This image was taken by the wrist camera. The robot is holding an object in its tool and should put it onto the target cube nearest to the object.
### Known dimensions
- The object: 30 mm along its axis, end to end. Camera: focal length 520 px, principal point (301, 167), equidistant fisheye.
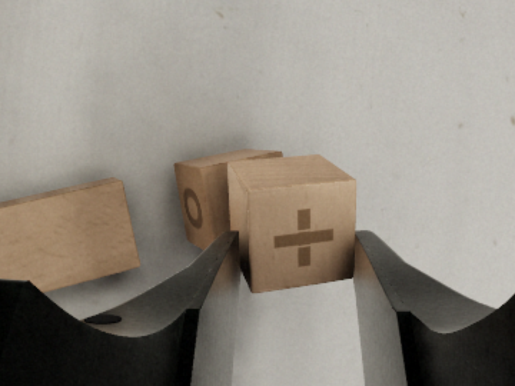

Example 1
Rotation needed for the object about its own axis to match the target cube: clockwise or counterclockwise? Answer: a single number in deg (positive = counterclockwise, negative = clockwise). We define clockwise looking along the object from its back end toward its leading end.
+4
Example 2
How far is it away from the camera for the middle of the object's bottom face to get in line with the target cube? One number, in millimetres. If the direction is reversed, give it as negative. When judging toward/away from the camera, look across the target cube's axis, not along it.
-4
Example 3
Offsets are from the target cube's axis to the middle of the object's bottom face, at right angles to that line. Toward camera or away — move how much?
4 mm toward the camera.
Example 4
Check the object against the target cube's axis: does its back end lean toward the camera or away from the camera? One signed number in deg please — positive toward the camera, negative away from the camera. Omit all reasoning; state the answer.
+10
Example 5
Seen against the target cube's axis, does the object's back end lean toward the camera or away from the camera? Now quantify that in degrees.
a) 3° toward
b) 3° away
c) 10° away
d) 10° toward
d
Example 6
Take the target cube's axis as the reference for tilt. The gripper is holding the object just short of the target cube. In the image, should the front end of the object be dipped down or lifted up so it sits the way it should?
down
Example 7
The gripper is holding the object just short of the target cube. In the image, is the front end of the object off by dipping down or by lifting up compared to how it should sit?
up
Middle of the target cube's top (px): (250, 203)
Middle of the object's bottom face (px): (275, 202)
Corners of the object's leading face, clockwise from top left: (226, 161), (320, 153), (320, 239), (231, 251)
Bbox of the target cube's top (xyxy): [199, 150, 295, 259]
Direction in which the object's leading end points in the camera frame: [-0.30, -0.25, 0.92]
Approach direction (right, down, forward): [-0.51, -0.06, 0.86]
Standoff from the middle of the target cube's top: 9 mm
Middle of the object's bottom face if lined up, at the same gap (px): (262, 207)
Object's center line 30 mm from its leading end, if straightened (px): (328, 215)
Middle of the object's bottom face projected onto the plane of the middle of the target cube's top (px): (262, 199)
